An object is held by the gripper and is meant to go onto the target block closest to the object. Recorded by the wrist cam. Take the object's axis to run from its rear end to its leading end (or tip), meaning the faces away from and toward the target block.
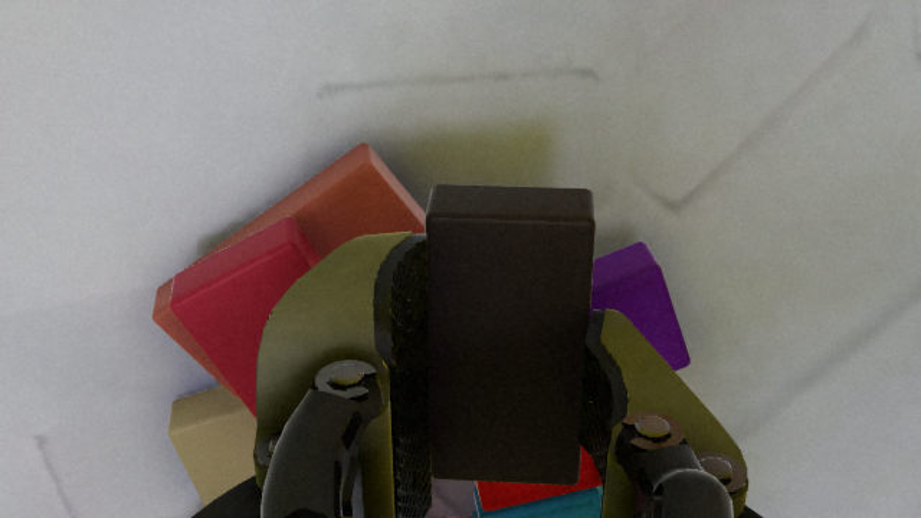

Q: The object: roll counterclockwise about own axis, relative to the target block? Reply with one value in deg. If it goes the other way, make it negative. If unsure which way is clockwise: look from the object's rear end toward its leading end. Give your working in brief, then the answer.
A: Across its leading end, its midline runs from (433, 319) to (585, 325)
Matched to the target block, that would run from (434, 329) to (585, 315)
So it's rolled about 9° clockwise
Answer: -9

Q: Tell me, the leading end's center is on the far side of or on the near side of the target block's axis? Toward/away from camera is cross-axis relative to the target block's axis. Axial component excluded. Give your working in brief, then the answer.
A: Leading end at (509, 322), target block at (529, 396)
Gap along the axis ≈ 7.6 mm
Pushed straight on, it lands at (502, 302)
Its miss has a component of 97.6 px to the near side
Scale that way ≈ 3.96 px/mm
Offset = 97.6 / 3.96 = 24.6 mm
Answer: Near side

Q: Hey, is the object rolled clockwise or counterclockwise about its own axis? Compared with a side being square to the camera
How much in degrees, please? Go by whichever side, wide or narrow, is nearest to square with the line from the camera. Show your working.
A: Across its leading end, its midline runs from (433, 319) to (585, 325)
Square to the camera, that would run from (433, 317) to (585, 327)
So it's rolled about 2° counterclockwise
Answer: 2° counterclockwise

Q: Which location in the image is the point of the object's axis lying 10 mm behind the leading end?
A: (507, 351)

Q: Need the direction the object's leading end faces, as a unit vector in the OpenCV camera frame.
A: [0.07, -0.50, 0.86]

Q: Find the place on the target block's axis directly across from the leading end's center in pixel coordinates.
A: (537, 417)

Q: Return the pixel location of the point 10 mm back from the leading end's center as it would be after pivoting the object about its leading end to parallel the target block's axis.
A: (519, 351)
